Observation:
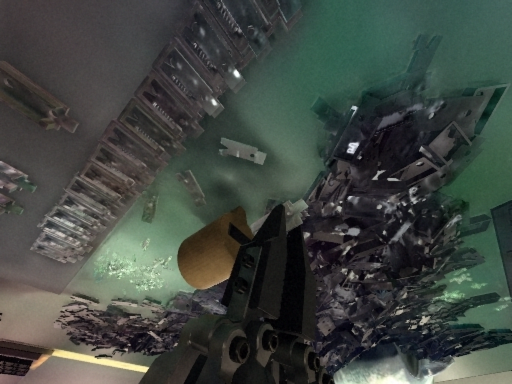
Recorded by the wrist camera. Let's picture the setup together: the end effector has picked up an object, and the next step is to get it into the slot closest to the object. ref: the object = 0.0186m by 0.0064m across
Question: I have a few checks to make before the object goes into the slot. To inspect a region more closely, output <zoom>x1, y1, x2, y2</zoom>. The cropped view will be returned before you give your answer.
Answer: <zoom>210, 190, 330, 310</zoom>
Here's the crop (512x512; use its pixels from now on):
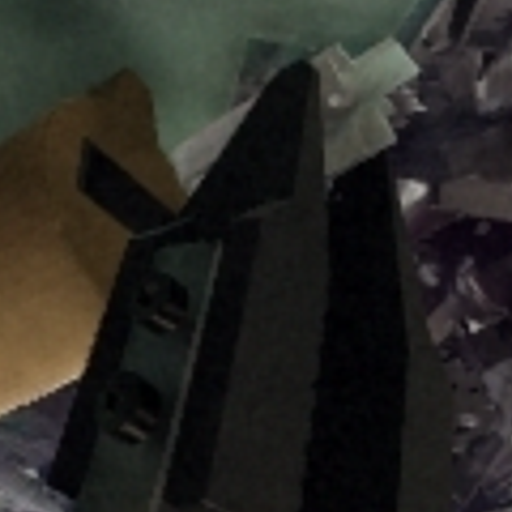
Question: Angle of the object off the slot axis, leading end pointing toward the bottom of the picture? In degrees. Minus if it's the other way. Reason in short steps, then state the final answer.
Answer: Leading end at (208, 191)
30 mm back along its center line: (367, 93)
If it were straight, that would be at (371, 102)
The difference has a component of 9.9 px toward the top of the picture
At about 6.91 px/mm, that's 9.9 / 6.91 = 1.4 mm
Its back end leans asin(1.4 / 30) = 3° that way, so its leading end points toward the bottom of the picture
Answer: 3
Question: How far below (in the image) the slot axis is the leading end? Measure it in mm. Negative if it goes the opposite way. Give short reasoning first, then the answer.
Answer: Leading end at (208, 191), slot at (132, 203)
Gap along the axis ≈ 13.6 mm
Pushed straight in, it lands at (142, 227)
Its miss has a component of 25.7 px toward the bottom of the picture
Scale that way ≈ 6.12 px/mm
Offset = 25.7 / 6.12 = 4.2 mm
Answer: 4.2
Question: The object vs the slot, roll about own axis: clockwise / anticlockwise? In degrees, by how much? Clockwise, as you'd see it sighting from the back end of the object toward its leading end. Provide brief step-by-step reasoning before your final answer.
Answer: Across its leading end, its midline runs from (204, 175) to (212, 208)
Matched to the slot, that would run from (206, 177) to (210, 206)
So it's rolled about 10° anticlockwise
Answer: 10° anticlockwise
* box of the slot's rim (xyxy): [84, 144, 173, 263]
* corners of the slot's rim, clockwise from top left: (90, 144), (173, 215), (173, 263), (84, 190)
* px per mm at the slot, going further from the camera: 3.1
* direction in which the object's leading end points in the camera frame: [-0.79, 0.56, 0.27]
